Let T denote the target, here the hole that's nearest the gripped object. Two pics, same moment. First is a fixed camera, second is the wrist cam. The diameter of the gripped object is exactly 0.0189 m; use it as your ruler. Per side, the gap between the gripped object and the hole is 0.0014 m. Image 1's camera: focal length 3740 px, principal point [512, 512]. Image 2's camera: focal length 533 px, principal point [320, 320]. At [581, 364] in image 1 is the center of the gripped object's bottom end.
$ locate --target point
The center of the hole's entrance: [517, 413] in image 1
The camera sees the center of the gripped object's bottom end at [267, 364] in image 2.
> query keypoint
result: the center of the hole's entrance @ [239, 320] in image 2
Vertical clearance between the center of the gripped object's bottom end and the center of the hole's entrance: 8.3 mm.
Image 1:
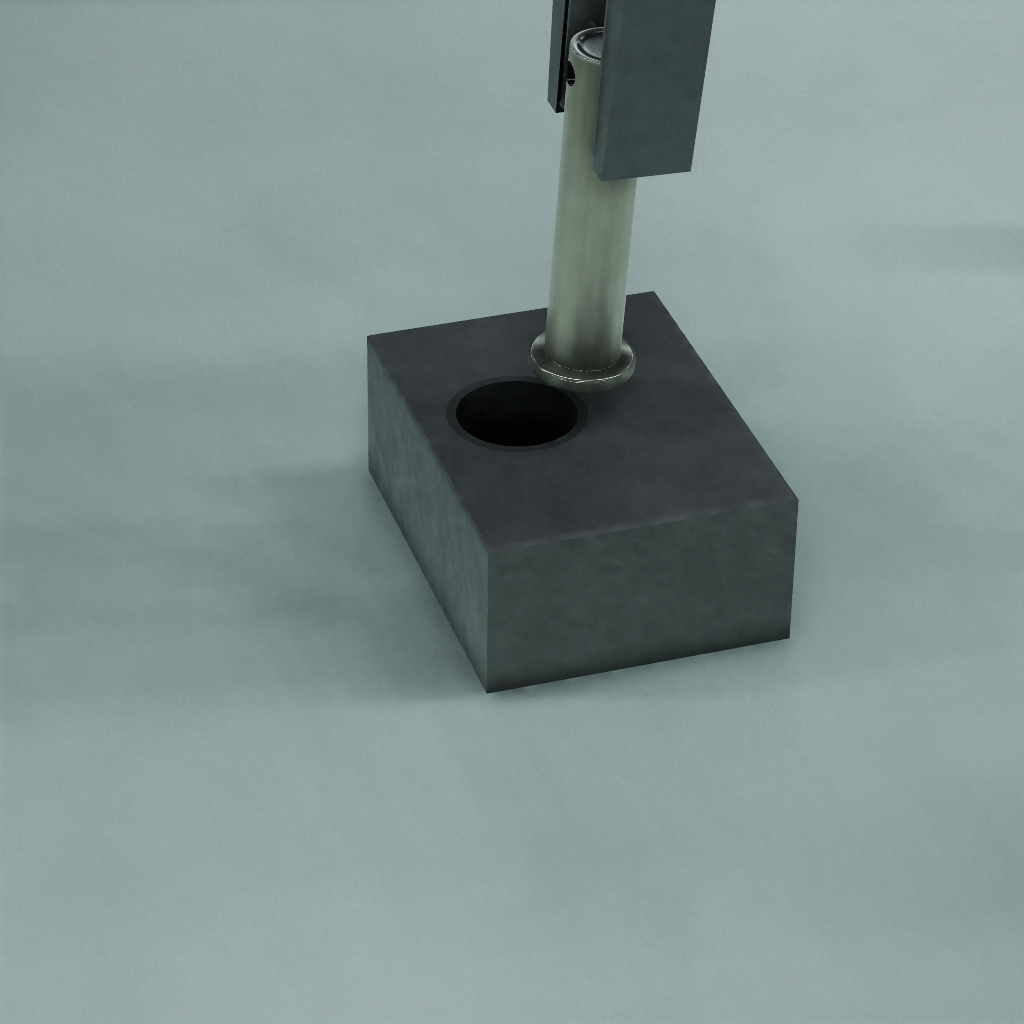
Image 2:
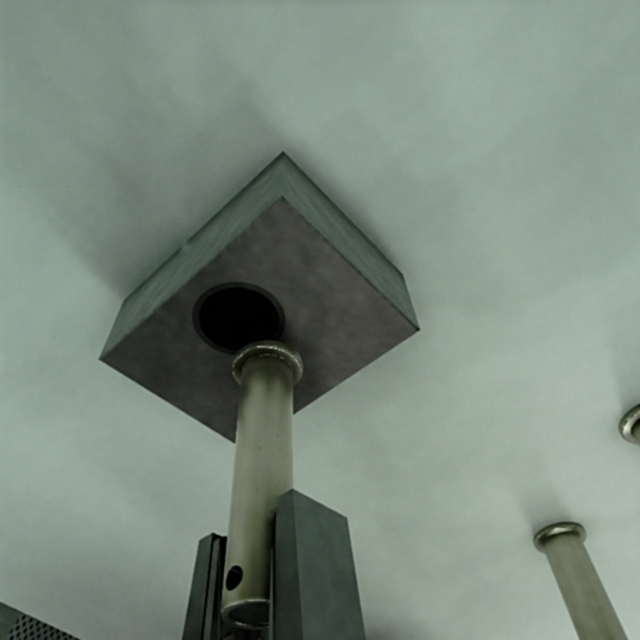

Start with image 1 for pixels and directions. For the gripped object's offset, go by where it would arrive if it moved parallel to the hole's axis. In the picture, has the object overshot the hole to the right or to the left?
It has overshot to the right.
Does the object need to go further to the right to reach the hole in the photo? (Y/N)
N
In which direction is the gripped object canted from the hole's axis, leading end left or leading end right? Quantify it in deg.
left, 3°
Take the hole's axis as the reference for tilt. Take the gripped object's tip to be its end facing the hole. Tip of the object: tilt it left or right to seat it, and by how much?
Right by 3°
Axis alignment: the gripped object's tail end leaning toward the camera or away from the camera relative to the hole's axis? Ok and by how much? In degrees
toward, 1°
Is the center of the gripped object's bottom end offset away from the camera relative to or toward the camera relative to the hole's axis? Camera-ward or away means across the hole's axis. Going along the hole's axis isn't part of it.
away
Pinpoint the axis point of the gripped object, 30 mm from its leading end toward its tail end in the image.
[594, 217]
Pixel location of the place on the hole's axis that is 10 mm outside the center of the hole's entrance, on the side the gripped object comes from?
[517, 365]
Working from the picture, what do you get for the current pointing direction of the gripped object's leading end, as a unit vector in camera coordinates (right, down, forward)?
[-0.06, 0.82, 0.57]
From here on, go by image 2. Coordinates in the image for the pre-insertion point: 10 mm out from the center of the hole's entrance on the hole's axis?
[236, 344]
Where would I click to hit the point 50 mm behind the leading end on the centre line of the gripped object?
[260, 544]
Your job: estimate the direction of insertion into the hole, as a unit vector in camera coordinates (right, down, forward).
[-0.05, -0.61, 0.79]
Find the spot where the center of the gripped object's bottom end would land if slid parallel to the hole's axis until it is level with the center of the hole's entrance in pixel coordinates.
[268, 344]
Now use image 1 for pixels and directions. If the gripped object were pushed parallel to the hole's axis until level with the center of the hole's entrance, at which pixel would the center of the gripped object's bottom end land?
[580, 404]
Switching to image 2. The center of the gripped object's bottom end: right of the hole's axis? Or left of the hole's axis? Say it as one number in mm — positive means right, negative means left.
8.6
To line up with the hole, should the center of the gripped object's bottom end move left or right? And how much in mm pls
left, 8.6 mm
